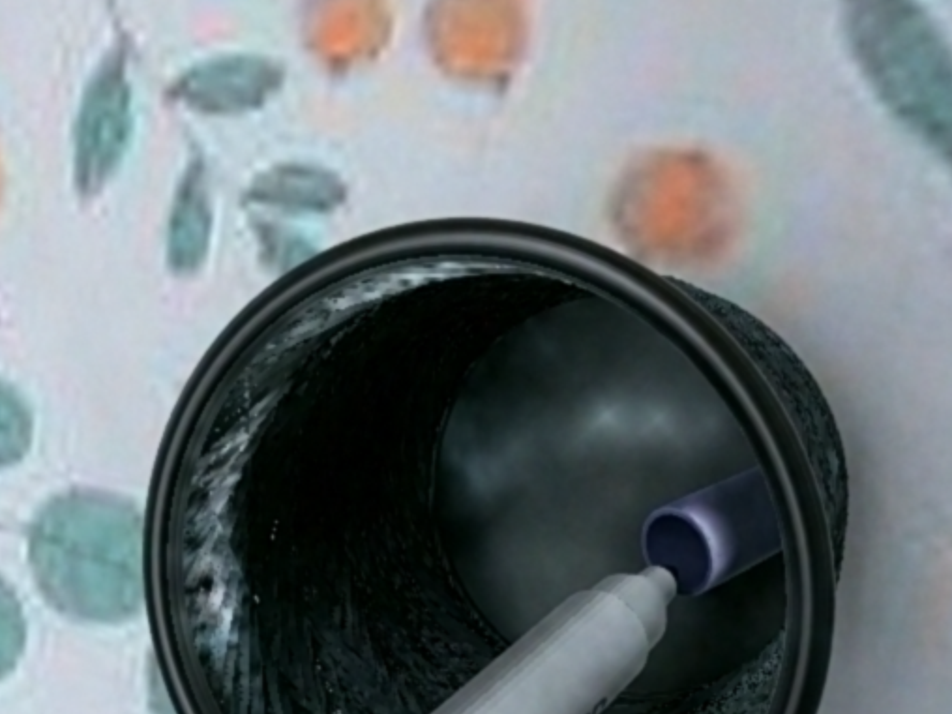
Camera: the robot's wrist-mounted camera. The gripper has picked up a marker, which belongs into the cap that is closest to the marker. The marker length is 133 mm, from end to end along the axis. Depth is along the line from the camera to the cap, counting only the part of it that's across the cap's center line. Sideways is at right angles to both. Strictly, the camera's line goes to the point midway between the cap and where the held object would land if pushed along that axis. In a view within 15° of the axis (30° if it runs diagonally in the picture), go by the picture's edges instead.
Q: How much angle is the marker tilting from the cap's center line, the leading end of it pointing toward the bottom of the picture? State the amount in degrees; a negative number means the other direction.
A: -9
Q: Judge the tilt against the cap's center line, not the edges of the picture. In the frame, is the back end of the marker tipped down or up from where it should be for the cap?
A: down
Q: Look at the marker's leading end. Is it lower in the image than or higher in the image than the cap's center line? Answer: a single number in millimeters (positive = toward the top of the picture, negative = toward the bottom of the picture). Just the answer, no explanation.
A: -2.4
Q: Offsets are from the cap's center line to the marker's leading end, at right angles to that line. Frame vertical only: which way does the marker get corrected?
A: Toward the top
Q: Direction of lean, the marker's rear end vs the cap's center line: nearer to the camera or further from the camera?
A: Nearer
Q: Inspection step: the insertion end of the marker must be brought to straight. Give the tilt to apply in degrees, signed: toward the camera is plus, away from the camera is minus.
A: 13°
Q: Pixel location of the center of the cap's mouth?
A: [676, 552]
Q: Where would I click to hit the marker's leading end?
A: [673, 570]
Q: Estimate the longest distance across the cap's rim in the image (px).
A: 81 px
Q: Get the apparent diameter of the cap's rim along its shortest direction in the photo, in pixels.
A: 57 px
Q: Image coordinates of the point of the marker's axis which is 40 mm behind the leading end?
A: [557, 677]
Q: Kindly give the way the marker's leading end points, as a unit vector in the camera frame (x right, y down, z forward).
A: [0.53, -0.33, 0.78]
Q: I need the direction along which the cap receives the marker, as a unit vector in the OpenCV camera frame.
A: [0.74, -0.28, 0.61]
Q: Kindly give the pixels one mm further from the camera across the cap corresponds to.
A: 4.2
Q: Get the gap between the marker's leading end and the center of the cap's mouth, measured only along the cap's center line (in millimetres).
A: 3.0 mm
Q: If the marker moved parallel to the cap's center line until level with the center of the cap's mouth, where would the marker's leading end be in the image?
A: [685, 564]
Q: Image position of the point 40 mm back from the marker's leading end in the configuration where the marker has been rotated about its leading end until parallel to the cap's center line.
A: [498, 656]
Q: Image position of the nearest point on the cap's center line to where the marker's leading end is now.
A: [664, 558]
